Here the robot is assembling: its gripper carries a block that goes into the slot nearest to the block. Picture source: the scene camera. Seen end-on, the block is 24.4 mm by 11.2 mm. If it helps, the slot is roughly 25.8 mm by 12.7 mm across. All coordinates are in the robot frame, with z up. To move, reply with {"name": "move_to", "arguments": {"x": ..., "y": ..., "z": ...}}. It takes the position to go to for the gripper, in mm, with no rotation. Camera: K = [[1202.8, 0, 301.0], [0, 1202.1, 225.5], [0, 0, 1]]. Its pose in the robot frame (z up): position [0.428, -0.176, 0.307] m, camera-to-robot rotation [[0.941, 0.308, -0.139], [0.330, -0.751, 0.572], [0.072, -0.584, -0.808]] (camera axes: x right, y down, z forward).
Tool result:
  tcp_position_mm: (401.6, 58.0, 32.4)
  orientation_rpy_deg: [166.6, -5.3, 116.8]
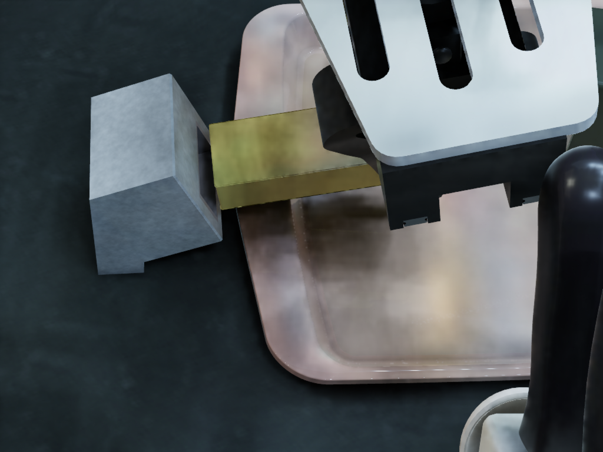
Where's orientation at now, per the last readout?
[166.6, -5.3, 116.8]

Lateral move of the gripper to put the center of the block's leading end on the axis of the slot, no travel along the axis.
{"name": "move_to", "arguments": {"x": 401.9, "y": 59.3, "z": 30.5}}
